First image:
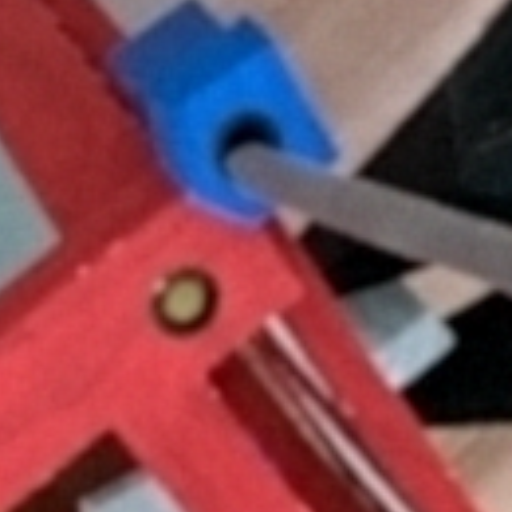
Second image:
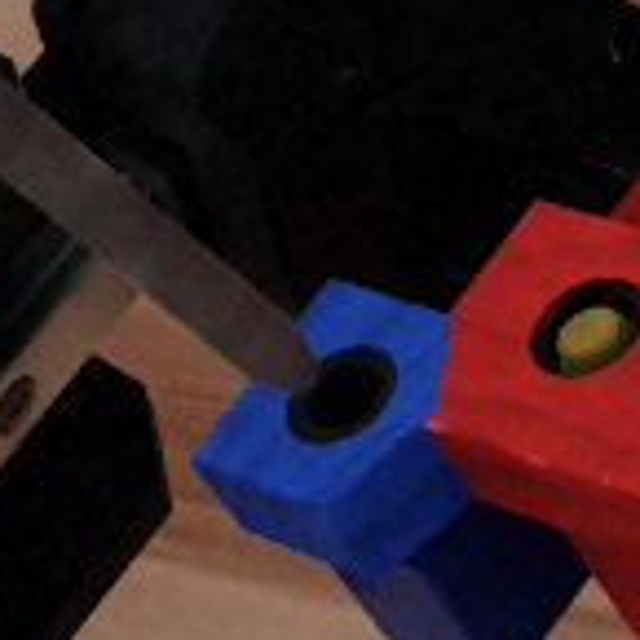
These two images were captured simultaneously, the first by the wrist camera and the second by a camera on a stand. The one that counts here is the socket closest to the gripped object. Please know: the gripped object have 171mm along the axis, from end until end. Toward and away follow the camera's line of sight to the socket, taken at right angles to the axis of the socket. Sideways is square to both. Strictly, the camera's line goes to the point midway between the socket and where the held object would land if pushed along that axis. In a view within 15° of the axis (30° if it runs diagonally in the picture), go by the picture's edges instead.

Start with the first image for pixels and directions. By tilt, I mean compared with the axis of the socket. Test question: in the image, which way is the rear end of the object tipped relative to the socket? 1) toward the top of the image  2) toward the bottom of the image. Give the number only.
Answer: 1
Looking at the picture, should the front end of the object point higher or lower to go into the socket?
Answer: higher
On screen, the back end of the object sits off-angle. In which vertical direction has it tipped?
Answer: Up
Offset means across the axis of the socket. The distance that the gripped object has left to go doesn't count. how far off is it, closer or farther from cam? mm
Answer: closer, 2.5 mm
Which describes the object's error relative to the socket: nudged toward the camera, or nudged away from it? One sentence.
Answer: It's nudged toward the camera.
